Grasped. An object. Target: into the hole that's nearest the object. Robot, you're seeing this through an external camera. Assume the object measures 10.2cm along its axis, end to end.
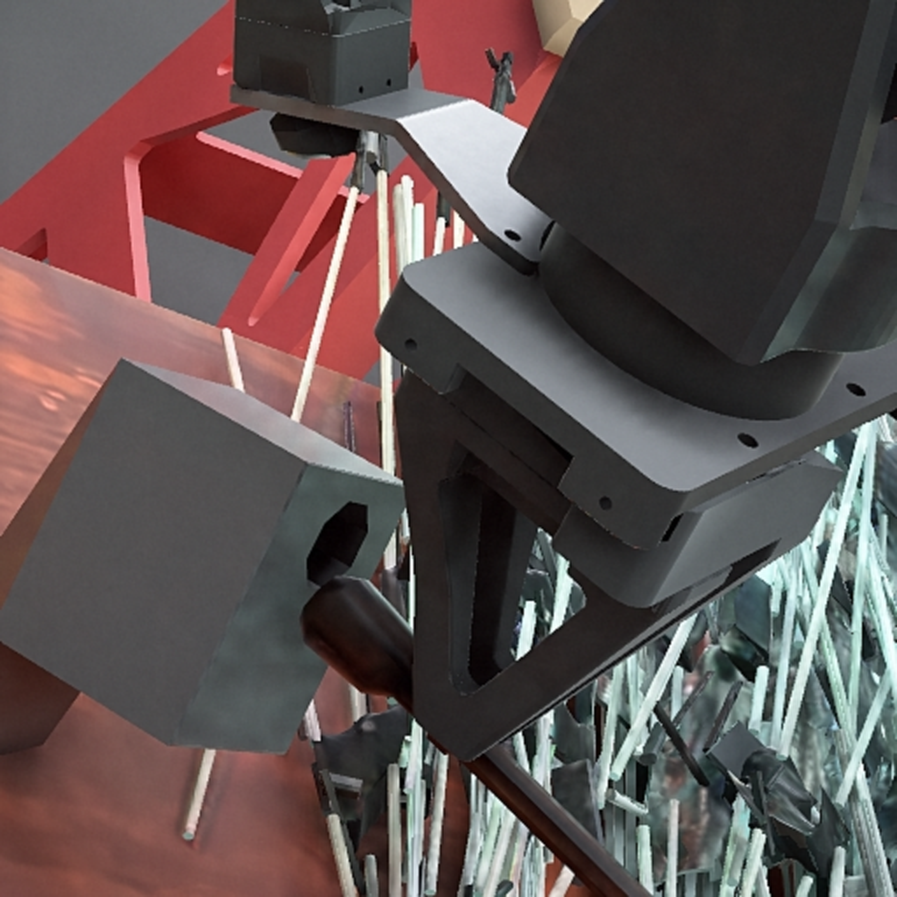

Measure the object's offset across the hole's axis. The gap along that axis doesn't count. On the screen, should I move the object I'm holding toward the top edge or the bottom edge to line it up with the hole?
top

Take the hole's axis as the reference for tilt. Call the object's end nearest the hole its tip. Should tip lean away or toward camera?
away

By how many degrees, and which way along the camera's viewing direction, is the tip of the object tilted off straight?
11° toward the camera

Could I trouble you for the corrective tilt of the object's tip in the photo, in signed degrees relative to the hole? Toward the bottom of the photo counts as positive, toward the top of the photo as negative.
+14°

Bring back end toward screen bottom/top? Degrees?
Toward screen top, 14°

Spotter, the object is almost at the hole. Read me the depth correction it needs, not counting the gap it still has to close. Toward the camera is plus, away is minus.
-8.9 mm
